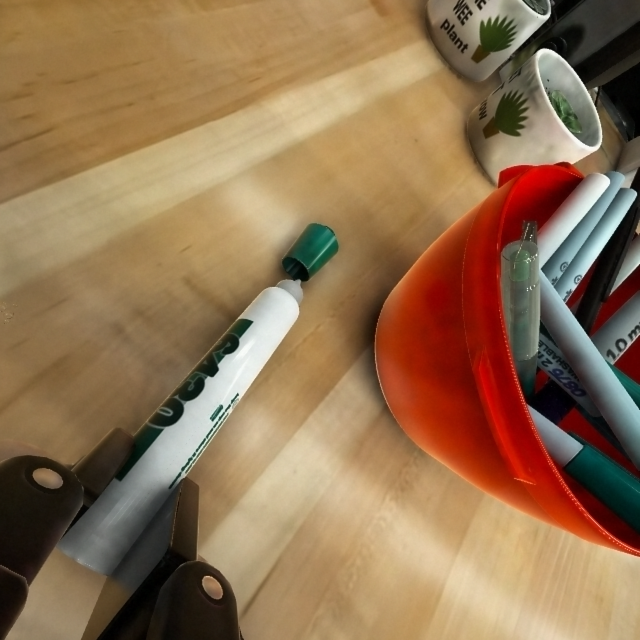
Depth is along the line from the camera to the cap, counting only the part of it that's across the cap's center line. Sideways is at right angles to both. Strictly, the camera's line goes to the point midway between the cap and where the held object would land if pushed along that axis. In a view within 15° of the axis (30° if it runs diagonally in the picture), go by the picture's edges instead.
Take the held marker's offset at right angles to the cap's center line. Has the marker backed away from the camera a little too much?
No

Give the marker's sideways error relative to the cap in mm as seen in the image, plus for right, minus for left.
+4.2 mm

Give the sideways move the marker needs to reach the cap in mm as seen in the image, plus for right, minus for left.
-4.2 mm

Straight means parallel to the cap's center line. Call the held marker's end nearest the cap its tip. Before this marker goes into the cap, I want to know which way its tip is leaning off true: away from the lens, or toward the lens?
Away from the lens
